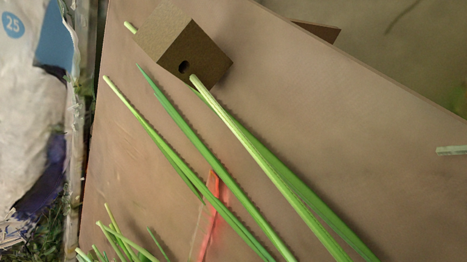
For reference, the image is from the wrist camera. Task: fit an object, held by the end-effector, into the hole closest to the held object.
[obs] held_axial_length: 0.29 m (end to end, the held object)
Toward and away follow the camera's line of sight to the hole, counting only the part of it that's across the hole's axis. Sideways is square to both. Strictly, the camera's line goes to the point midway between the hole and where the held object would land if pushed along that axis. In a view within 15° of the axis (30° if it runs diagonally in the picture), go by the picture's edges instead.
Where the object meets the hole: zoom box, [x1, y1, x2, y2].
[150, 30, 250, 130]
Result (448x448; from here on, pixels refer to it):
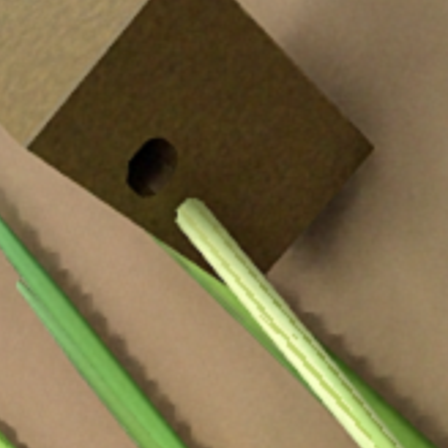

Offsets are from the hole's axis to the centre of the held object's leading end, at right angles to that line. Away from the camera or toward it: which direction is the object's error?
Away from the camera.

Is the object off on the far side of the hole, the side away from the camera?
Yes

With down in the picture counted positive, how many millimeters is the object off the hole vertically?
0.8 mm

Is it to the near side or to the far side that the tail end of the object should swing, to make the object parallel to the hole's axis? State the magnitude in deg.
far side, 11°

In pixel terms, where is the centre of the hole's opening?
[152, 167]

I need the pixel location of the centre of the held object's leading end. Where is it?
[187, 210]

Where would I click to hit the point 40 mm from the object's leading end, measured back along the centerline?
[327, 380]

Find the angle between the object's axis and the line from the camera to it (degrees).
38°

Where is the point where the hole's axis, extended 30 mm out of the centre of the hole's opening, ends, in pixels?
[290, 300]

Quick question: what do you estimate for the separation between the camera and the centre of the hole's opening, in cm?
17.3 cm

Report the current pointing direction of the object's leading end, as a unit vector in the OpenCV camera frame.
[-0.49, -0.60, 0.63]

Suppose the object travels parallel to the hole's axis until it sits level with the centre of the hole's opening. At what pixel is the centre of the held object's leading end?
[183, 206]
